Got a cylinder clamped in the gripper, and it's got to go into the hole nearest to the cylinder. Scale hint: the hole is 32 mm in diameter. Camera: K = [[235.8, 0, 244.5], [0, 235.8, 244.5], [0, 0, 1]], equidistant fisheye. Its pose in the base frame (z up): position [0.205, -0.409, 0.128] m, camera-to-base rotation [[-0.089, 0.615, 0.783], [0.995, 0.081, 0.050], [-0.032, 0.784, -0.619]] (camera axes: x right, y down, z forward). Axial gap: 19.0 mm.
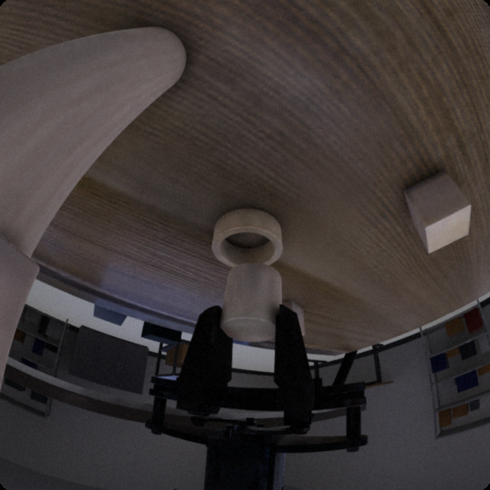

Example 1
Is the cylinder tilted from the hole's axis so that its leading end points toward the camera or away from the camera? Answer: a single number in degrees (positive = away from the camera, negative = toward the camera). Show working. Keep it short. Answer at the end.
If it were straight, the cylinder would be seen about 60° from end-on
It's seen about 54° from end-on
Its back end leans 60 - 54 = 6° toward the camera, so its leading end points away from the camera
Answer: 6
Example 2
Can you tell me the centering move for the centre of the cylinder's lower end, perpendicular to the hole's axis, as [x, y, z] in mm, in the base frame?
[0.5, -4.6, 0.0]
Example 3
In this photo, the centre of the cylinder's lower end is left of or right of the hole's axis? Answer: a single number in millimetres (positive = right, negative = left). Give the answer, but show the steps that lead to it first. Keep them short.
Leading end at (254, 279), hole at (247, 251)
Gap along the axis ≈ 19.0 mm
Pushed straight in, it lands at (254, 251)
Its miss has a component of 7.8 px right
Scale that way ≈ 1.7 px/mm
Offset = 7.8 / 1.7 = 4.6 mm
Answer: 4.6
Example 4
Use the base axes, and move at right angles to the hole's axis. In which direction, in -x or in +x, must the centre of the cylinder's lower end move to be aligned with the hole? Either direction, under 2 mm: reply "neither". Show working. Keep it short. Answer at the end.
Move right ≈ -4.6 mm, along [-0.10, 1.00, 0.00]
Move away from the camera ≈ 0.0 mm, along [1.00, 0.10, 0.00]
x: -4.6 × -0.1 + 0.0 × 1.0 = 0.5 mm
Answer: neither
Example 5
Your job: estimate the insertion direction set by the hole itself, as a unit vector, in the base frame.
[0.00, 0.00, -1.00]
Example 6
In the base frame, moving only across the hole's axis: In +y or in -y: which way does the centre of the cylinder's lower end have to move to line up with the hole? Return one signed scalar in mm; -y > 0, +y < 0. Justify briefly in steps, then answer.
Move right ≈ -4.6 mm, along [-0.10, 1.00, 0.00]
Move away from the camera ≈ 0.0 mm, along [1.00, 0.10, 0.00]
y: -4.6 × 1.0 + 0.0 × 0.1 = -4.6 mm
Answer: 4.6
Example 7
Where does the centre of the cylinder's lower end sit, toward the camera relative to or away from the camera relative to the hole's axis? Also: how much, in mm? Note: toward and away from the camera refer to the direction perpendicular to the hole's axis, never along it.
0.0 mm
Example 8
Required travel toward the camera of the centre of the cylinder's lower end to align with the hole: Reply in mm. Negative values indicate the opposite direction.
0.0
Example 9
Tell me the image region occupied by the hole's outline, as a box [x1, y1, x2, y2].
[219, 233, 274, 266]
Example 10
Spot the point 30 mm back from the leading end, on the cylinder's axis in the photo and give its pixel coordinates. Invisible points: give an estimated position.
(250, 330)
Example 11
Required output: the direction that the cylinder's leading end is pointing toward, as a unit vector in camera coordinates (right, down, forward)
[0.09, -0.72, 0.69]
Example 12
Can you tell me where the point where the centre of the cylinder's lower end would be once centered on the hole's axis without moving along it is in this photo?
(246, 279)
